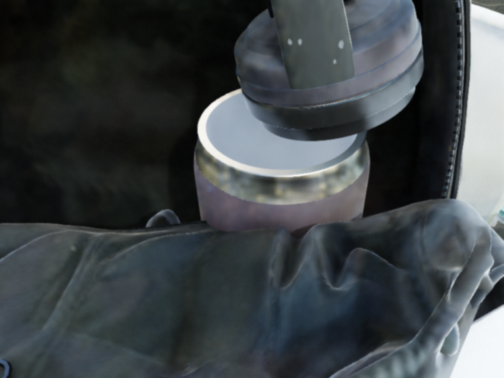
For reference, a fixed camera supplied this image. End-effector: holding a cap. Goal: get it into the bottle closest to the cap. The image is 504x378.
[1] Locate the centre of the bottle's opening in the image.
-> (281, 123)
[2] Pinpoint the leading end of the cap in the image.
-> (333, 95)
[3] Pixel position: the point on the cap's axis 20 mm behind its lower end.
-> (325, 54)
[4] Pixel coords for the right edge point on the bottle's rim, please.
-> (358, 125)
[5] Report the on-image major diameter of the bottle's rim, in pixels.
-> 152 px
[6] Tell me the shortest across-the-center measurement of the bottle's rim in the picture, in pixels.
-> 84 px
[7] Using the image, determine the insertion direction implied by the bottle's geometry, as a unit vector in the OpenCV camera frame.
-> [0.04, 0.76, 0.65]
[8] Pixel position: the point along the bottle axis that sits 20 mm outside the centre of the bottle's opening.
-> (281, 84)
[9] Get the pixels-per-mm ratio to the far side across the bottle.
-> 1.2
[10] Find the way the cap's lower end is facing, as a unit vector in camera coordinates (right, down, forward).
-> [0.27, 0.76, 0.59]
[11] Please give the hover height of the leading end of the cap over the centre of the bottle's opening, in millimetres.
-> 12 mm
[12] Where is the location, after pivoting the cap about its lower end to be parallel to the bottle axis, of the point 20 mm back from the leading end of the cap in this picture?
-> (337, 53)
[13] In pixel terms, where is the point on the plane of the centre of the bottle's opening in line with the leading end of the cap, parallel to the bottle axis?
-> (331, 119)
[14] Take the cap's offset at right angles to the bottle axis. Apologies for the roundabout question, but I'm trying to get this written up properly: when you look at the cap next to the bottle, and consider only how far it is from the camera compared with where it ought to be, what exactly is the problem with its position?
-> It's too far from the camera
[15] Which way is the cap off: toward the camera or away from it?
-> Away from the camera, 4 mm.
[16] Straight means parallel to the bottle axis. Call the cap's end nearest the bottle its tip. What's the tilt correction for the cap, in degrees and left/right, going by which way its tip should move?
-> 14° left
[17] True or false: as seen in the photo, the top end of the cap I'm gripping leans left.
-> True
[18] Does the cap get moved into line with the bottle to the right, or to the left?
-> left
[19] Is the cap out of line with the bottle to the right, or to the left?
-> right
